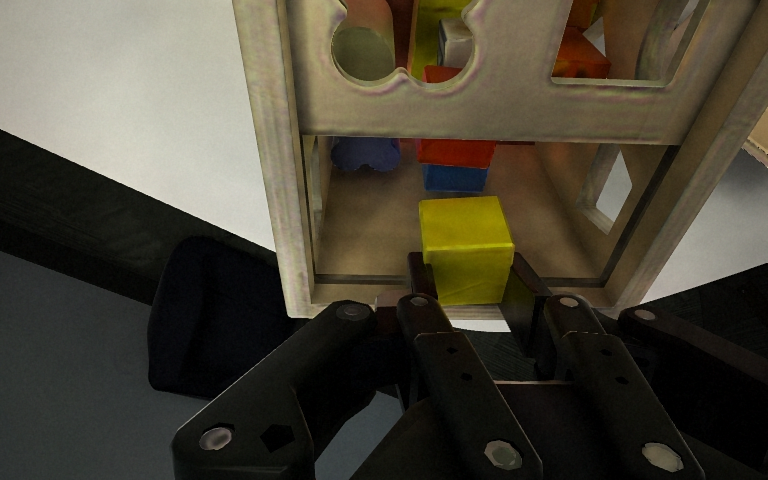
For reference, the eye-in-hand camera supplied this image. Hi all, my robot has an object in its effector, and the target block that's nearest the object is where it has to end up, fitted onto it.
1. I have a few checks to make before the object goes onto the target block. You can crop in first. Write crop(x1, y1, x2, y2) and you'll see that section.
crop(320, 110, 520, 310)
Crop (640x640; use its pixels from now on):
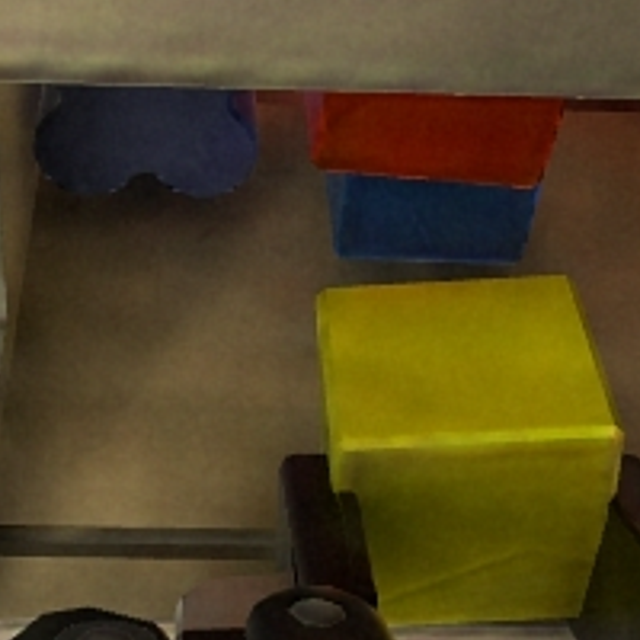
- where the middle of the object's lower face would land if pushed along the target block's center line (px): (401, 178)
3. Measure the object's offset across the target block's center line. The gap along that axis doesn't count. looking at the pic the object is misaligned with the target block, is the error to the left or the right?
to the left
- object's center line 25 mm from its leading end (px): (468, 520)
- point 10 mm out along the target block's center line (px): (453, 222)
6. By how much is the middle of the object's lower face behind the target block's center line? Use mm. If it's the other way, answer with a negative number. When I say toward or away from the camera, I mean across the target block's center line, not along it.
-2.7
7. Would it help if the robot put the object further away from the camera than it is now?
Yes
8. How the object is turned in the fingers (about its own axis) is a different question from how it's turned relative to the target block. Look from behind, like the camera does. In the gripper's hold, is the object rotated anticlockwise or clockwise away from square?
It's rotated anticlockwise by 6 degrees.
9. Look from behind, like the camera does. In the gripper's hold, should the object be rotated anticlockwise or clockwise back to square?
It should be rotated clockwise by 6 degrees.
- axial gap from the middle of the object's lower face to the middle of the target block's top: 44.5 mm
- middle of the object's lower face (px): (440, 375)
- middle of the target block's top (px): (444, 184)
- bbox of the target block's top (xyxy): [333, 90, 565, 269]
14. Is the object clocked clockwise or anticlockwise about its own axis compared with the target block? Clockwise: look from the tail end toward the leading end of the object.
anticlockwise
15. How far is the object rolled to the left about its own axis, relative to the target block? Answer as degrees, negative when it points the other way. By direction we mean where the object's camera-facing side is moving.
7
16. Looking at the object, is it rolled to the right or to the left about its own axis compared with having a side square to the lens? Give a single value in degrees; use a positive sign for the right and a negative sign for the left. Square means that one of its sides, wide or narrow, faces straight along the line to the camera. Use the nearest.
10
